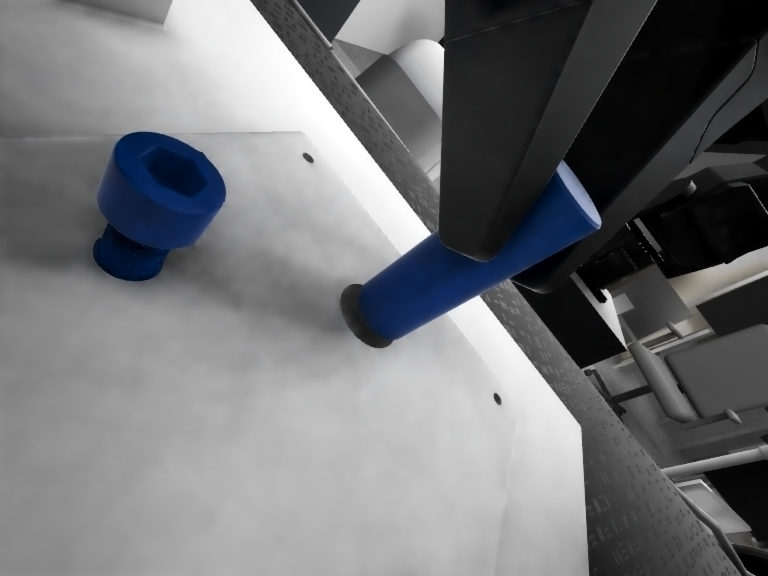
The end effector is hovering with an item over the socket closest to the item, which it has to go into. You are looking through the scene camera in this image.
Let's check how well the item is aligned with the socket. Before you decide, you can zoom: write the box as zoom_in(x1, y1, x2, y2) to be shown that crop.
zoom_in(240, 50, 640, 450)
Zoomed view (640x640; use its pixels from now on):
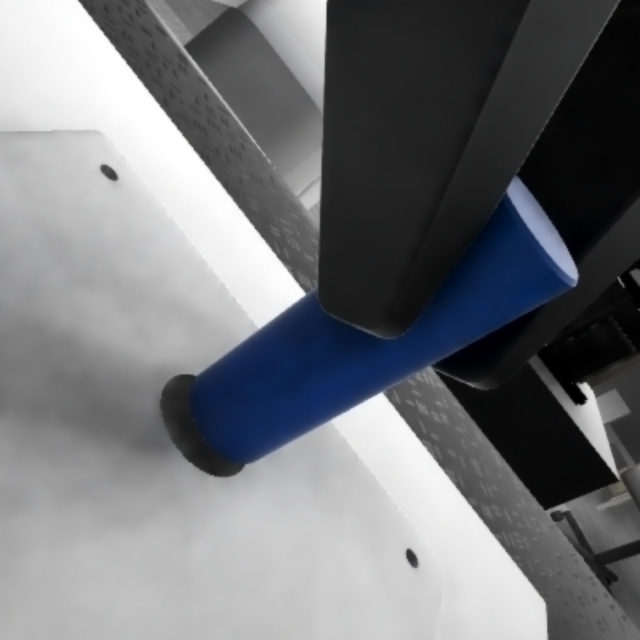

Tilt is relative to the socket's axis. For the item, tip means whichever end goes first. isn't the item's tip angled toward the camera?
no

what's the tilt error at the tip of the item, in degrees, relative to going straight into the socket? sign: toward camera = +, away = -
-5°

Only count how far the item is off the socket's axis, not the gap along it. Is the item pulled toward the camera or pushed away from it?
pushed

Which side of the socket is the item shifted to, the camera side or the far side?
The far side, 3.4 mm.

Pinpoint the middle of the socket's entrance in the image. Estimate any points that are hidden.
(207, 423)

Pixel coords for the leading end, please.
(228, 416)

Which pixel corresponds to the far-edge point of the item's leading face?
(254, 398)

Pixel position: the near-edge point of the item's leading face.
(199, 437)

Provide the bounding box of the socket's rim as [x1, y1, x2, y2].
[161, 374, 248, 476]

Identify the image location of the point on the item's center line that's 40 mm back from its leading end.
(458, 269)

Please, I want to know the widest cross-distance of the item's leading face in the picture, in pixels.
104 px

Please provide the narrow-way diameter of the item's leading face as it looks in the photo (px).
66 px

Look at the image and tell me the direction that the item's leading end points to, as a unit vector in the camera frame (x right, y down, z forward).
[-0.65, 0.45, 0.61]

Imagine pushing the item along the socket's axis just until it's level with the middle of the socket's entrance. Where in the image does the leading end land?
(222, 421)
